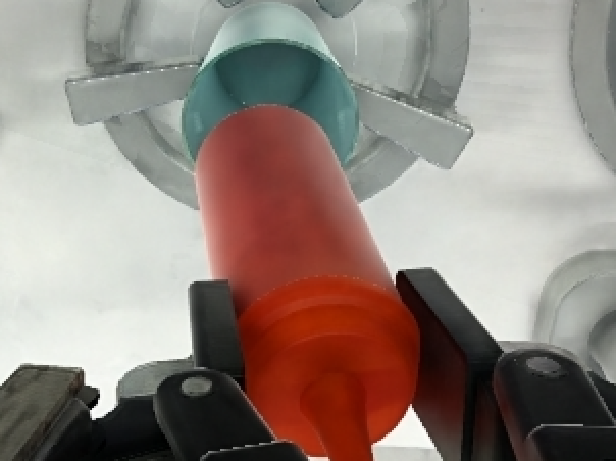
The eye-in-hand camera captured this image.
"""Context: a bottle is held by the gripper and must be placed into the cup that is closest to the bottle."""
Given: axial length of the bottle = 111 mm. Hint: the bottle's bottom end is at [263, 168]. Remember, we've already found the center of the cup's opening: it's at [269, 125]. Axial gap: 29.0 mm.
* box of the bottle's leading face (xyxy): [194, 103, 333, 229]
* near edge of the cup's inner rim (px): [266, 41]
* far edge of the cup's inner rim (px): [271, 203]
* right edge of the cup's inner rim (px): [355, 121]
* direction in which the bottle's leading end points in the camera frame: [-0.01, -0.50, 0.86]
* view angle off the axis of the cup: 20 degrees
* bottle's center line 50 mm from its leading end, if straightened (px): [266, 263]
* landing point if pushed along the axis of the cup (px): [262, 128]

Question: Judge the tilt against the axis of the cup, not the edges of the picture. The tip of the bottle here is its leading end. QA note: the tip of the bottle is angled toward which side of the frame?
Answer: Left

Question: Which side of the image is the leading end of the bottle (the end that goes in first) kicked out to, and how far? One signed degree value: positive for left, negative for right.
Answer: 6°

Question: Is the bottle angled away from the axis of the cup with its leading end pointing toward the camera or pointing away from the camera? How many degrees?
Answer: toward, 2 degrees

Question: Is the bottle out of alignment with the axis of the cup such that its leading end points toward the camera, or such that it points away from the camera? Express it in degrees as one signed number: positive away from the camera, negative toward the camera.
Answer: -2
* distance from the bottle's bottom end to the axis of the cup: 2.0 mm
